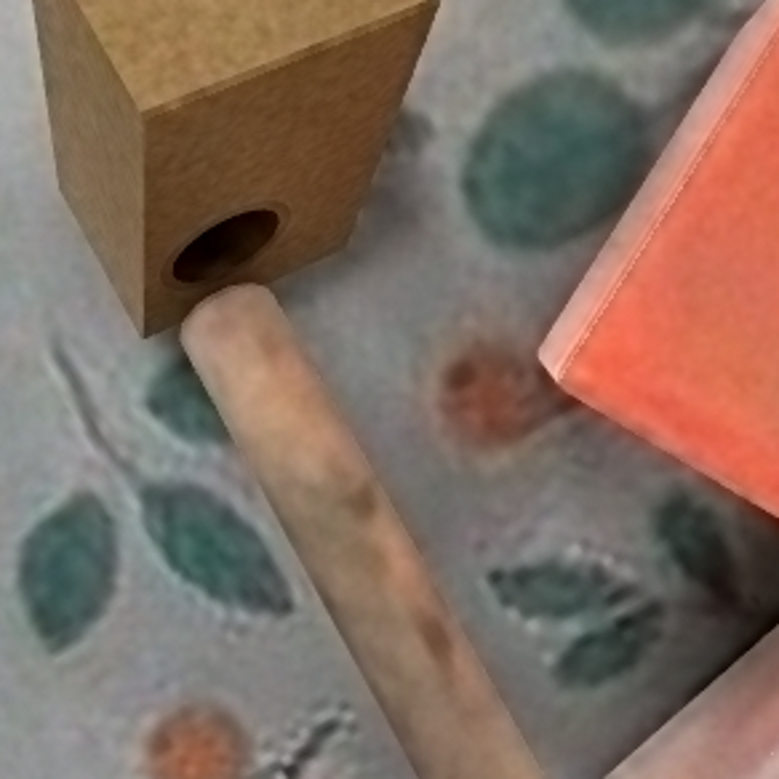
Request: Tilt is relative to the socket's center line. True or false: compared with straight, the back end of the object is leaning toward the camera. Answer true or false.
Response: false
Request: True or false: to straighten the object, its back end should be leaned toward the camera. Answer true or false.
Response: true
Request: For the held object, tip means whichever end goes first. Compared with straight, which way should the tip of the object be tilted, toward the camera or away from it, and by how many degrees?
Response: Away from the camera, 3°
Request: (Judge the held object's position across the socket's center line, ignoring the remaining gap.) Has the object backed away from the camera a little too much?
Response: Yes
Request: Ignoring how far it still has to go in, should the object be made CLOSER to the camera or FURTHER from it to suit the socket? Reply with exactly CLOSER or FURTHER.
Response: CLOSER
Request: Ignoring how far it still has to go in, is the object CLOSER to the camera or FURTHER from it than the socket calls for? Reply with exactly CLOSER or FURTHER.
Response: FURTHER
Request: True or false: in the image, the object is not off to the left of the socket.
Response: False
